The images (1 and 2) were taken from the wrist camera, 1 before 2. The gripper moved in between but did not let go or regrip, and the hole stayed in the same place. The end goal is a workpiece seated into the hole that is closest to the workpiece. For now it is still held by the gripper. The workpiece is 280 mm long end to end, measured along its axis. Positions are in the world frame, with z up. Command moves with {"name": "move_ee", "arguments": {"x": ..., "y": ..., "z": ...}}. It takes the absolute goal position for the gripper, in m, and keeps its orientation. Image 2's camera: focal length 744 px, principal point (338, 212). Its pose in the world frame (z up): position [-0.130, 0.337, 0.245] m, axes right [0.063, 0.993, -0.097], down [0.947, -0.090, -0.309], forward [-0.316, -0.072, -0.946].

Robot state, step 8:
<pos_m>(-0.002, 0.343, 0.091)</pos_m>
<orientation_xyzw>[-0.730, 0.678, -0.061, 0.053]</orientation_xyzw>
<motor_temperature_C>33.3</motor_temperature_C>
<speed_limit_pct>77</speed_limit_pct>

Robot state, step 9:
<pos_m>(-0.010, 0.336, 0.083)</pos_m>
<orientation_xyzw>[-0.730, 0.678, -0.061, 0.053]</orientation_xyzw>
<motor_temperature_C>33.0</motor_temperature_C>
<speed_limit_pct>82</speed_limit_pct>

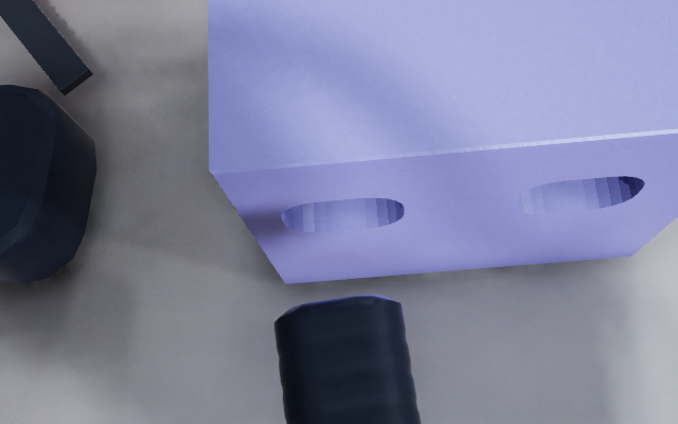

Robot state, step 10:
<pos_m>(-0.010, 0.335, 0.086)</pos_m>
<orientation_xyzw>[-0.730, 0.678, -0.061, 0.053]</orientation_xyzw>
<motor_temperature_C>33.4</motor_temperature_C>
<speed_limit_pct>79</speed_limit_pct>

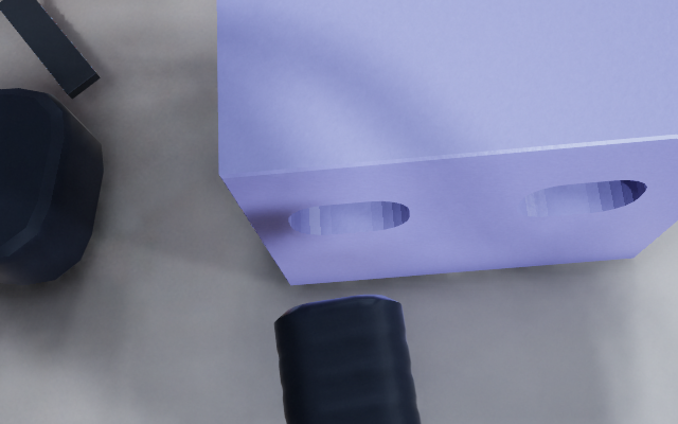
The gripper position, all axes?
(-0.010, 0.335, 0.086)
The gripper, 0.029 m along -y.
{"name": "move_ee", "arguments": {"x": -0.010, "y": 0.306, "z": 0.086}}
